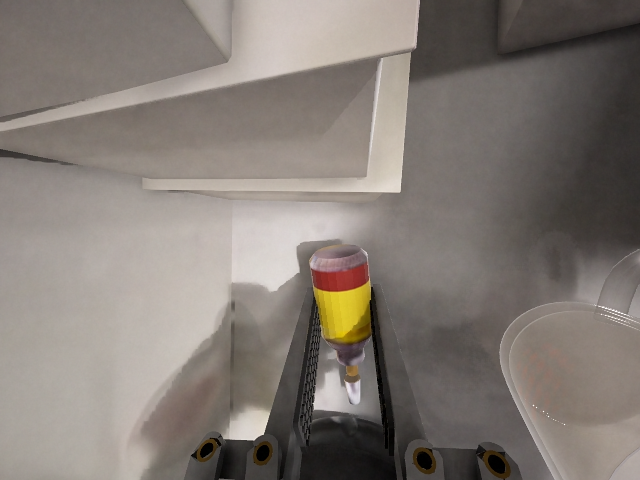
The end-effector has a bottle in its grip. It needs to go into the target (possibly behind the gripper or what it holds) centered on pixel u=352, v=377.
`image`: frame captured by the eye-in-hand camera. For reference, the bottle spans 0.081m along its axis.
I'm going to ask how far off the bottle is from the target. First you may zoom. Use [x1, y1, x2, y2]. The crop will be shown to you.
[310, 330, 410, 430]
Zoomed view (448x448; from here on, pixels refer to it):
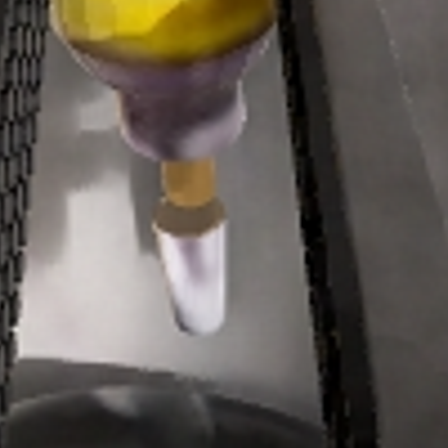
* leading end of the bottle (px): (190, 187)
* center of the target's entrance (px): (188, 213)
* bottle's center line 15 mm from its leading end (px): (179, 96)
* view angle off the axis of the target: 54 deg
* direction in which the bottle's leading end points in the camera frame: [0.14, 0.96, 0.23]
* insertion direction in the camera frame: [0.11, 0.99, 0.11]
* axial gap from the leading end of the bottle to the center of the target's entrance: 7.1 mm
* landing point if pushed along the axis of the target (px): (195, 233)
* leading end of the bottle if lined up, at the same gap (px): (183, 168)

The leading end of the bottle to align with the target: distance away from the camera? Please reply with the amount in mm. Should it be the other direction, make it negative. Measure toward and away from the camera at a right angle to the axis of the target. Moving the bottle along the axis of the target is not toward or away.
4.4

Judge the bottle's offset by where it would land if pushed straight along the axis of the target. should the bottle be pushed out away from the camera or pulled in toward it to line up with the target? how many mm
pushed out away from the camera, 4.4 mm

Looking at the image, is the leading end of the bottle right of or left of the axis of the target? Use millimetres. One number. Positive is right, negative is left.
0.7

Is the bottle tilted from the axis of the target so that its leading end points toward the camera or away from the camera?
away
